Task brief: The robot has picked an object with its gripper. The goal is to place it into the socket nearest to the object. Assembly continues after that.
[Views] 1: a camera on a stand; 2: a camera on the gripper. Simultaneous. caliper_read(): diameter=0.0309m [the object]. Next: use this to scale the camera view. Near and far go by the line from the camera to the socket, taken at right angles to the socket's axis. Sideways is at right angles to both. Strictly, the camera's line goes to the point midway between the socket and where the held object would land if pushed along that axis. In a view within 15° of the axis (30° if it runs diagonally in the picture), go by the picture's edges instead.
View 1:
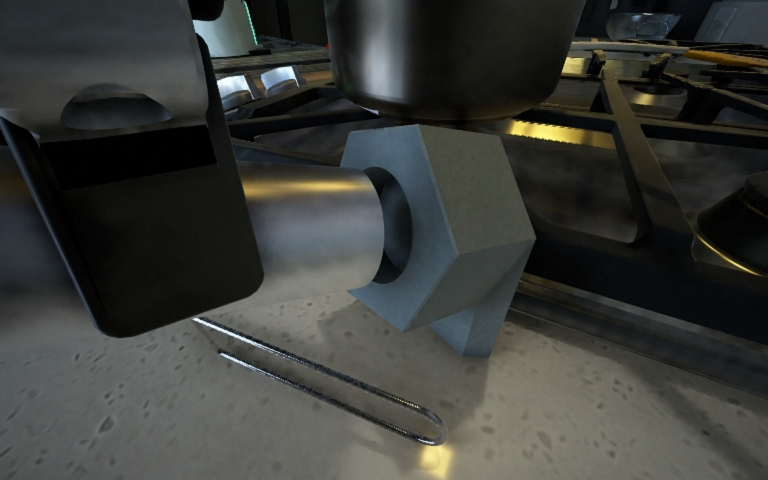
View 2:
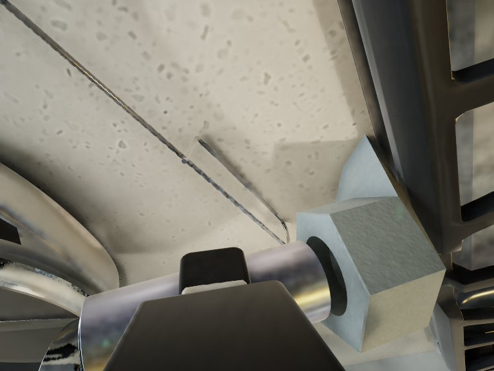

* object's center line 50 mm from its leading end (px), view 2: [183, 317]

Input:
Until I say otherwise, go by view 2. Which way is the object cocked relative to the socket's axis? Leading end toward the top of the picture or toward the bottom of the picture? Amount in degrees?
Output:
0°
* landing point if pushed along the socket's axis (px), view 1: [373, 226]
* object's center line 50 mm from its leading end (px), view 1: [90, 244]
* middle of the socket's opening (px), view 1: [373, 226]
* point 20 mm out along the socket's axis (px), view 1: [303, 234]
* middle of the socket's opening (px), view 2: [323, 274]
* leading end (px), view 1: [351, 228]
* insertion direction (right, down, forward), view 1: [0.81, -0.12, 0.58]

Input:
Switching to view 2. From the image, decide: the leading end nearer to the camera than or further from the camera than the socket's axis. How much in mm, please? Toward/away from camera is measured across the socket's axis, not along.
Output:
nearer, 0.3 mm

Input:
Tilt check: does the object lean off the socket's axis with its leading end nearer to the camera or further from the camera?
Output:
further

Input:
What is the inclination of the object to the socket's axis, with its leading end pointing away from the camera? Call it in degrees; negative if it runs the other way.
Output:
+3
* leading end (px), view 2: [308, 278]
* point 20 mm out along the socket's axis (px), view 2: [278, 289]
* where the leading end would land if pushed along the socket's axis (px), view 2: [323, 274]

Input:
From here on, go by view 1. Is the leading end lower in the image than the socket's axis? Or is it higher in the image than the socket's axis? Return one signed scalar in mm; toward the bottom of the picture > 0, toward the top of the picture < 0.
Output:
-0.1

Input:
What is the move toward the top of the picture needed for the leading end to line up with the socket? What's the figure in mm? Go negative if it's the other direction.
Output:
-0.1
